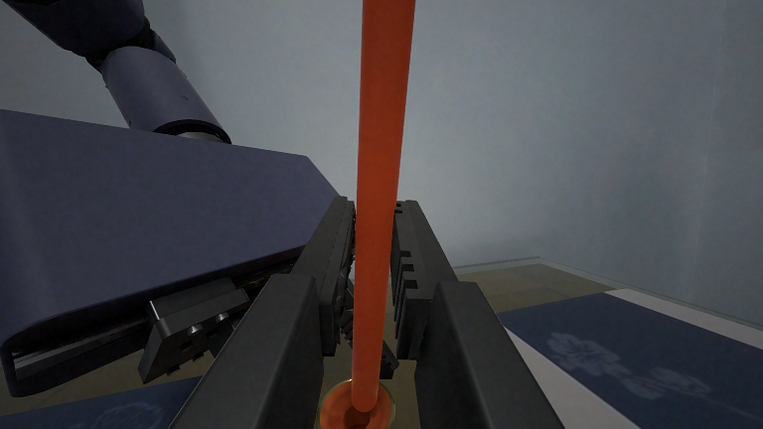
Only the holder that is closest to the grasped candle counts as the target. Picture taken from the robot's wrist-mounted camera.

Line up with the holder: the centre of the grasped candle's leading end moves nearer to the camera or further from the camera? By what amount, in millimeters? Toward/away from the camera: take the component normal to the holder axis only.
1 mm further
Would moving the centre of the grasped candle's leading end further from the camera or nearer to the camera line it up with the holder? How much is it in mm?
1 mm further
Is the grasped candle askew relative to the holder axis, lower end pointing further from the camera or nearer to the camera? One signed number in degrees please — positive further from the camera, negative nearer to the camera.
18.9
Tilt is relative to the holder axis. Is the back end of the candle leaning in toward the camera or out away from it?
toward
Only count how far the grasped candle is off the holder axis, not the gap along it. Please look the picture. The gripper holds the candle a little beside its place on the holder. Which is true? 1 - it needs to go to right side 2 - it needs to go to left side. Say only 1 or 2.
2
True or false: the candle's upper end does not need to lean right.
true
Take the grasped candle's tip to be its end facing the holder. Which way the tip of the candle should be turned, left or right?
It should be turned to the right.
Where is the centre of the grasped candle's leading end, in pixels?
[364, 397]
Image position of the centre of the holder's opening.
[356, 407]
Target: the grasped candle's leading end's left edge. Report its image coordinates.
[351, 399]
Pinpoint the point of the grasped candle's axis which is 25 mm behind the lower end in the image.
[366, 362]
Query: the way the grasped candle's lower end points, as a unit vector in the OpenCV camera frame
[-0.07, 0.91, 0.41]
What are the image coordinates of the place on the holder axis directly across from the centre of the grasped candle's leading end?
[355, 397]
